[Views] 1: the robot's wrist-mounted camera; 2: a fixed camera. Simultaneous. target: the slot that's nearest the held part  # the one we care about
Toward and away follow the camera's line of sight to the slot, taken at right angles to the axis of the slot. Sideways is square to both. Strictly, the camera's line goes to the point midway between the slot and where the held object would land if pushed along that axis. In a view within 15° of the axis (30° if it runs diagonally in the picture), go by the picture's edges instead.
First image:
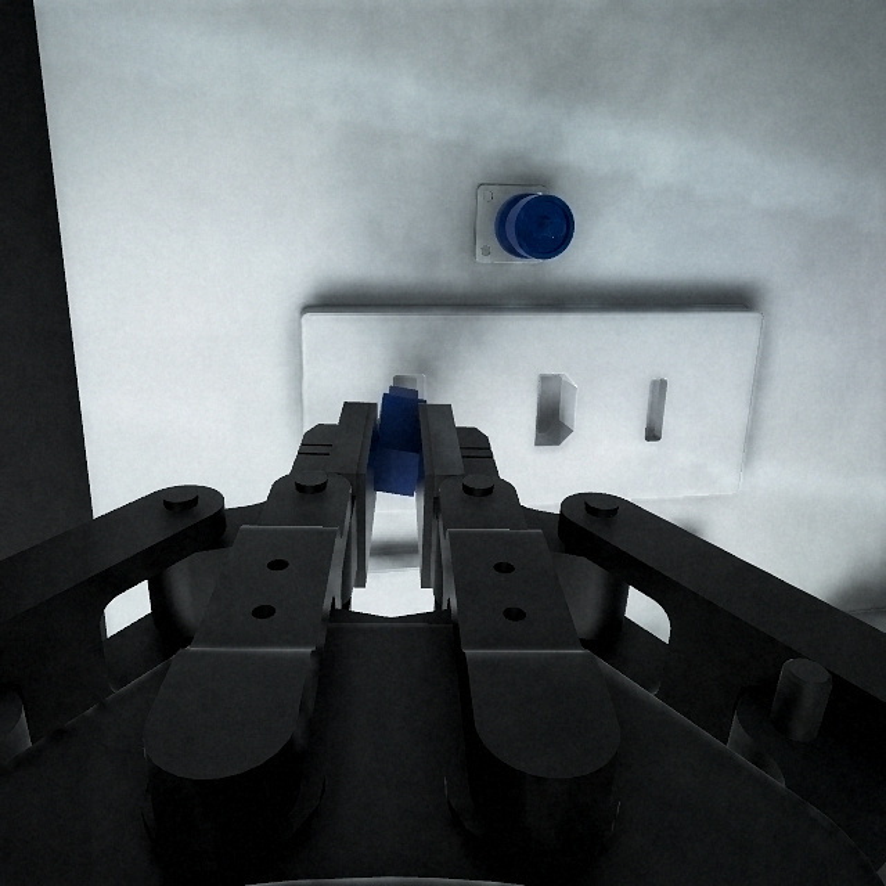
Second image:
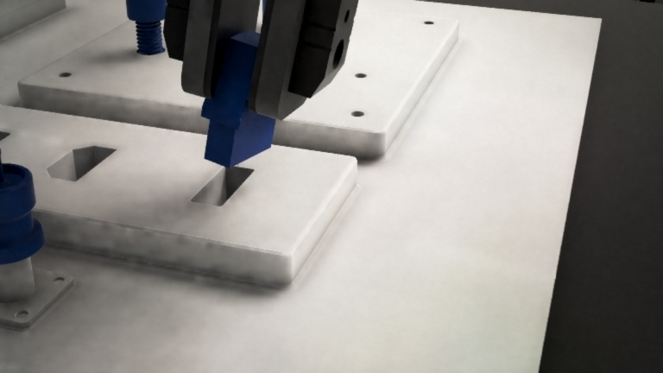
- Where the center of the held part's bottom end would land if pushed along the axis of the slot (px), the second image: [239, 187]
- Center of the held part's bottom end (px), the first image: [397, 424]
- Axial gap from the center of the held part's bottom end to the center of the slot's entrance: 8.6 mm
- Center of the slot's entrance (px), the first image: [408, 415]
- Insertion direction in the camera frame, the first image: [-0.20, -0.29, 0.94]
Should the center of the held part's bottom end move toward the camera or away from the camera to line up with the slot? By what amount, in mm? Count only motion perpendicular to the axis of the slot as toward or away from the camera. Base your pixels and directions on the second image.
Away, 1.8 mm
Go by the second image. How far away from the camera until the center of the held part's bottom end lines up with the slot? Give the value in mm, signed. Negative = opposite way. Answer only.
1.8
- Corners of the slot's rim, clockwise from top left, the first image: [393, 375], [425, 374], [423, 453], [392, 454]
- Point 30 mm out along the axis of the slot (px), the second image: [217, 58]
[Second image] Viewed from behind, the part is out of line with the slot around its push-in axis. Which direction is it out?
Clockwise
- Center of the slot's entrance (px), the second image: [223, 184]
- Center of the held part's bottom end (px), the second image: [238, 152]
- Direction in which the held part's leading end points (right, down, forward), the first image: [-0.04, -0.39, 0.92]
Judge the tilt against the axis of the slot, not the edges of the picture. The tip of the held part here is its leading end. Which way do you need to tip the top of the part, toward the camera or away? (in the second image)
toward
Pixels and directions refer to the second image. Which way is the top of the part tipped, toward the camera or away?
away
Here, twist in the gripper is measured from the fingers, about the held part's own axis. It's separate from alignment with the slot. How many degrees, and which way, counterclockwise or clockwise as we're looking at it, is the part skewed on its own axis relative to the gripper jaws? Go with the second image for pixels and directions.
9 degrees clockwise
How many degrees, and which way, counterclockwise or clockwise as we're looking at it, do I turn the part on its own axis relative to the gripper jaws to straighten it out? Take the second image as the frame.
9 degrees counterclockwise
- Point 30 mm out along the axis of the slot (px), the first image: [432, 452]
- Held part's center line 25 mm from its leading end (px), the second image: [256, 44]
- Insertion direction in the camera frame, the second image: [-0.01, 0.89, 0.45]
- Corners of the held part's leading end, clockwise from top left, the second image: [203, 158], [247, 138], [271, 147], [229, 168]
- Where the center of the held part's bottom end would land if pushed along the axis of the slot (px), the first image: [391, 414]
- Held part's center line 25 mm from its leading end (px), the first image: [395, 470]
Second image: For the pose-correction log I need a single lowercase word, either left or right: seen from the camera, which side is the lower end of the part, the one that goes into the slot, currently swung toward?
left
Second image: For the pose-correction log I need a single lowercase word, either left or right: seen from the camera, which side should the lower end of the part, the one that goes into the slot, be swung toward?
right
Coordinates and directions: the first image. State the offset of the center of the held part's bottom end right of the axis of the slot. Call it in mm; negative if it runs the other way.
-3.5
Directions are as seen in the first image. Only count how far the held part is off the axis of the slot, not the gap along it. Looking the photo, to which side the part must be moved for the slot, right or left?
Right
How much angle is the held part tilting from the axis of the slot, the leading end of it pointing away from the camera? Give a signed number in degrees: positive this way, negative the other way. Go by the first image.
-1
